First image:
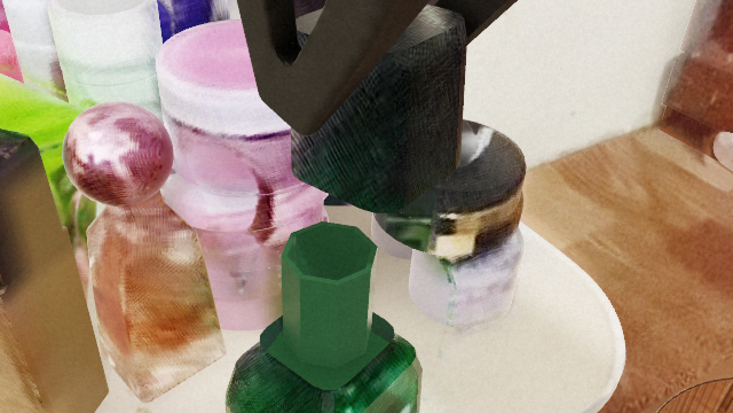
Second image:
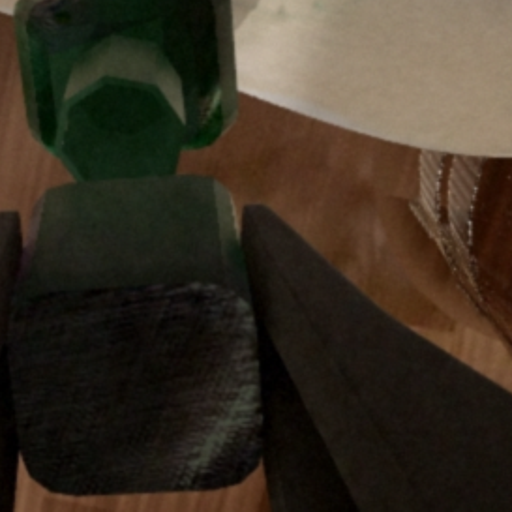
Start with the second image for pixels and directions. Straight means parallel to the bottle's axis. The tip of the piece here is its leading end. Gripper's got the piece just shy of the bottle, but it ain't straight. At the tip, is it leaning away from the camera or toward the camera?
Away
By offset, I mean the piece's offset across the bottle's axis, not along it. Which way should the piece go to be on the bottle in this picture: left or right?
left
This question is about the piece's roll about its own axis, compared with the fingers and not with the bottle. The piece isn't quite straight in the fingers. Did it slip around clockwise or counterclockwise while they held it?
It slipped around counterclockwise, 3 degrees.
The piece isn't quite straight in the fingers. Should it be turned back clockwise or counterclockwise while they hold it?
It should be turned back clockwise, 3 degrees.
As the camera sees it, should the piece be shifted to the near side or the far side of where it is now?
the near side
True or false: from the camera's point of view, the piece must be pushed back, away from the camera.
False
